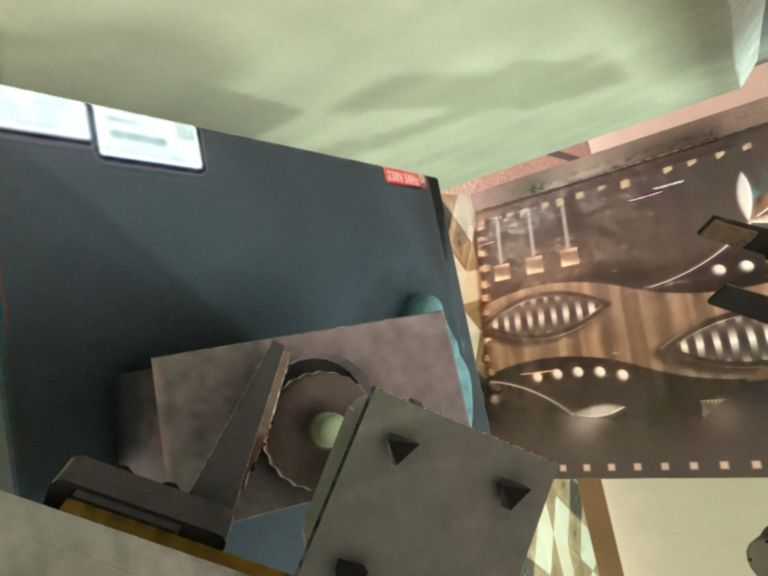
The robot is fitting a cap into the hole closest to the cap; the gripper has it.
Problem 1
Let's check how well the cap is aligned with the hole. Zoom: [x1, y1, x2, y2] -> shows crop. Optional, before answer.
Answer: [160, 286, 450, 576]
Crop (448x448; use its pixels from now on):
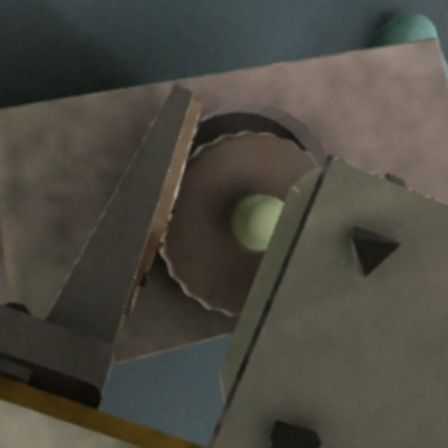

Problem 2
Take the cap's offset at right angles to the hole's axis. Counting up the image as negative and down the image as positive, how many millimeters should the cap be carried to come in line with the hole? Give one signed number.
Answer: -6.4 mm

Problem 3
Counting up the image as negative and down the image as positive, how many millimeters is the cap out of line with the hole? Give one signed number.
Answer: +6.4 mm

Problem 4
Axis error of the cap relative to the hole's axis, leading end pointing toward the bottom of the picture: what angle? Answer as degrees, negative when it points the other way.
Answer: -1

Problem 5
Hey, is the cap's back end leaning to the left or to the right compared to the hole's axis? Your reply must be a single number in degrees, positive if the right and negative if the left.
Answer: 0

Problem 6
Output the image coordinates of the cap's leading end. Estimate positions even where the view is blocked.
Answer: x=245, y=221

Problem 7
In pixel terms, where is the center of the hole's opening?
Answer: x=250, y=190

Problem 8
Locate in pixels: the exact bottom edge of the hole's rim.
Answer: x=248, y=281

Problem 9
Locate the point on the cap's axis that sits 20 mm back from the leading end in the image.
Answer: x=264, y=222

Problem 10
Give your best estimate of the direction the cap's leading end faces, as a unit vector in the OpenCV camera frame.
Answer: [-0.28, 0.23, 0.93]

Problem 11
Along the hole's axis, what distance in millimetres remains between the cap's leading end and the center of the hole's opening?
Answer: Can't tell exactly when looking along the axis: probably 0 to 17 mm. A side view would help.

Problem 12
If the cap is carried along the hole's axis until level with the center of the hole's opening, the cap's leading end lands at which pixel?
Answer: x=242, y=221

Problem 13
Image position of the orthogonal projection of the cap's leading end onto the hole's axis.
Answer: x=254, y=189
